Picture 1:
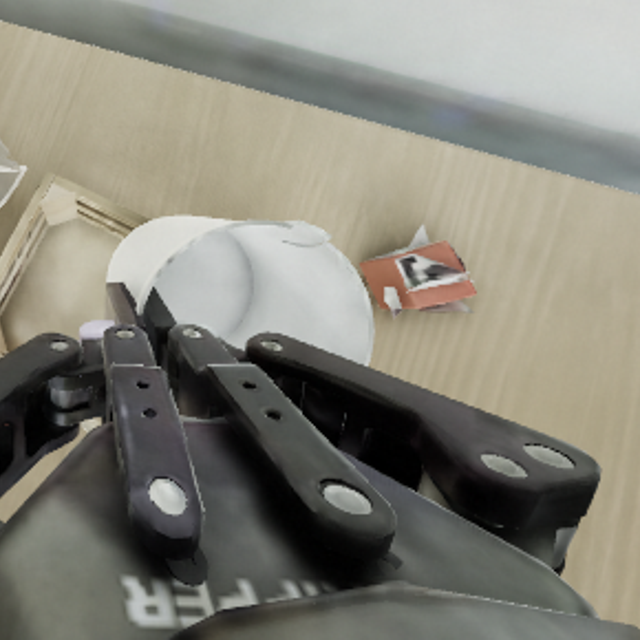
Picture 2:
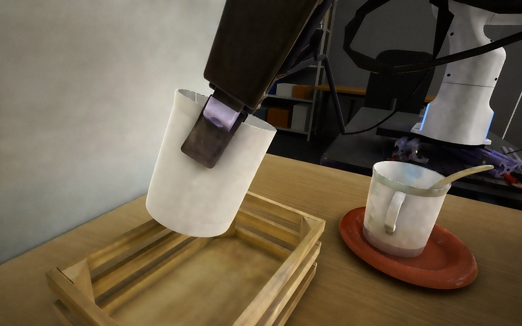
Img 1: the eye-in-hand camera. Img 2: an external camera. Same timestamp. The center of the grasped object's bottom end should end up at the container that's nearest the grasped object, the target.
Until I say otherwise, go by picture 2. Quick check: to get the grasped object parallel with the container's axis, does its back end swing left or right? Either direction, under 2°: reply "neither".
Left
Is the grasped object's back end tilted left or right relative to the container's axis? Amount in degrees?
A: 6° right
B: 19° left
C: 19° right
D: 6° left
C
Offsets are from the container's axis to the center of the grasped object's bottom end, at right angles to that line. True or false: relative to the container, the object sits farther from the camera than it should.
True
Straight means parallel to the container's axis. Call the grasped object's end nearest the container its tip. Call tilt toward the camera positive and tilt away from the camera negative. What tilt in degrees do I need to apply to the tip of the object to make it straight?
-2°
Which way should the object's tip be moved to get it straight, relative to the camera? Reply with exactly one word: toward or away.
away
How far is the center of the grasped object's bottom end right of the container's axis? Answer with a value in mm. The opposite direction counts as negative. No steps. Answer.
-17.3
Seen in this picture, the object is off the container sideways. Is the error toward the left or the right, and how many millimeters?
Toward the left, 17.3 mm
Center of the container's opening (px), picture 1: [133, 329]
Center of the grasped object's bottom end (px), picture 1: [172, 281]
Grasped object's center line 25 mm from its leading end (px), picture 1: [190, 294]
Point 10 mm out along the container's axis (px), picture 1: [135, 329]
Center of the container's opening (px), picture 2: [214, 241]
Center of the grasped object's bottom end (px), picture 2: [189, 211]
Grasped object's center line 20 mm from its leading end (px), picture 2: [198, 188]
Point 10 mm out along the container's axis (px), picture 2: [214, 229]
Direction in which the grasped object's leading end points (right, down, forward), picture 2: [-0.39, 0.89, 0.24]
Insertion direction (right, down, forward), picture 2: [-0.08, 0.93, 0.35]
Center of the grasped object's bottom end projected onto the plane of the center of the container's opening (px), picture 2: [190, 223]
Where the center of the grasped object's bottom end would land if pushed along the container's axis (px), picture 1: [169, 284]
